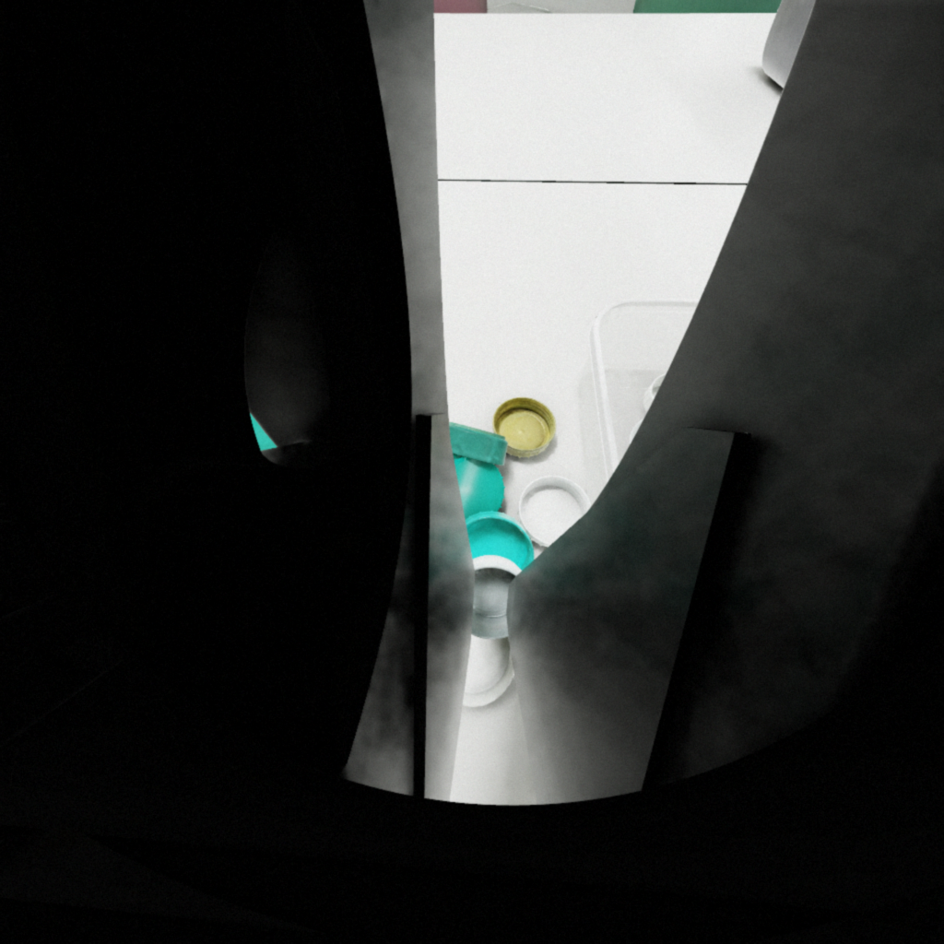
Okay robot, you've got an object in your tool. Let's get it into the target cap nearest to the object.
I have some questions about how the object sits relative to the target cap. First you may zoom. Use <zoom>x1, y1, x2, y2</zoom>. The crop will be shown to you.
<zoom>400, 480, 600, 680</zoom>
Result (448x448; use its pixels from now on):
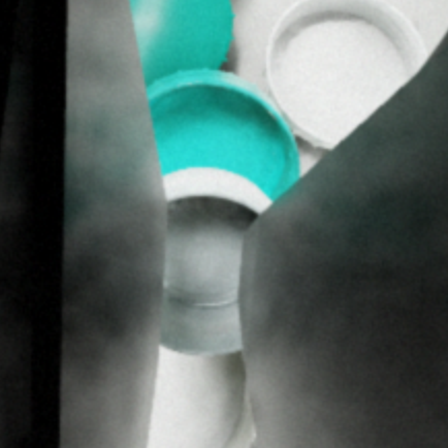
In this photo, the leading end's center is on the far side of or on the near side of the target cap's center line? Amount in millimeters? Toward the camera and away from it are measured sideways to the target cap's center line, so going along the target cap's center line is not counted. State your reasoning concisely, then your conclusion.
Leading end at [203, 236], target cap at [202, 174]
Gap along the axis ≈ 29.5 mm
Pushed straight in, it lands at [203, 152]
Its miss has a component of 22.0 px to the near side
Scale that way ≈ 4.39 px/mm
Offset = 22.0 / 4.39 = 5.0 mm
Answer: Near side, 5.0 mm
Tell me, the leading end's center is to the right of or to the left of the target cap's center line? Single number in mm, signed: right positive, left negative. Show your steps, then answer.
Leading end at [203, 236], target cap at [202, 174]
Gap along the axis ≈ 29.5 mm
Pushed straight in, it lands at [203, 152]
Its miss has a component of 0.9 px right
Scale that way ≈ 4.79 px/mm
Offset = 0.9 / 4.79 = 0.2 mm
Answer: +0.2
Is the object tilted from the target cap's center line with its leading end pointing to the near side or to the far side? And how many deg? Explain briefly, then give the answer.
If it were straight, the object would be seen about 34° from end-on
It's seen about 33° from end-on
Its rear end leans 34 - 33 = 1° to the near side, so its leading end points to the far side
Answer: Far side, 1 deg
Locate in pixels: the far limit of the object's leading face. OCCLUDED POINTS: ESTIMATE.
[203, 306]
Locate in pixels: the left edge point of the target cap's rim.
[109, 172]
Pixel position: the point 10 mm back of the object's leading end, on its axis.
[203, 276]
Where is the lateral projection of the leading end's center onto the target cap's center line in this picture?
[202, 263]
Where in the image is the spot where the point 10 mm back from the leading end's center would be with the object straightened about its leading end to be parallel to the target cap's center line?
[203, 276]
